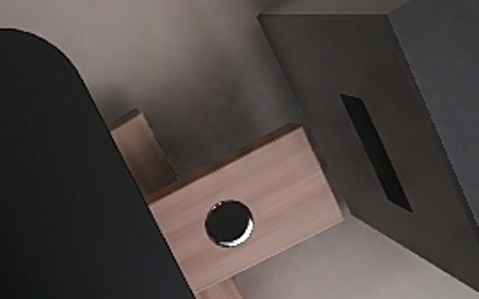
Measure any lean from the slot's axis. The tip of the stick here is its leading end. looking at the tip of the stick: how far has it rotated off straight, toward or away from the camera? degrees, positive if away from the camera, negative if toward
-2°
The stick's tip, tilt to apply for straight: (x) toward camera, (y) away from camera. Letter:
y
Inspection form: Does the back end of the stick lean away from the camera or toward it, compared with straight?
The back end leans 2° away from the camera.
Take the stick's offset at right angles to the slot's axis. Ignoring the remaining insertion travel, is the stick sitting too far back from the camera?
Yes.
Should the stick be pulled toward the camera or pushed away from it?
pulled
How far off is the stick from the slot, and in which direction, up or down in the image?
2.1 mm up
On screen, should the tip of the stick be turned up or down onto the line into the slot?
up
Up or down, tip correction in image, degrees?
Up 3°
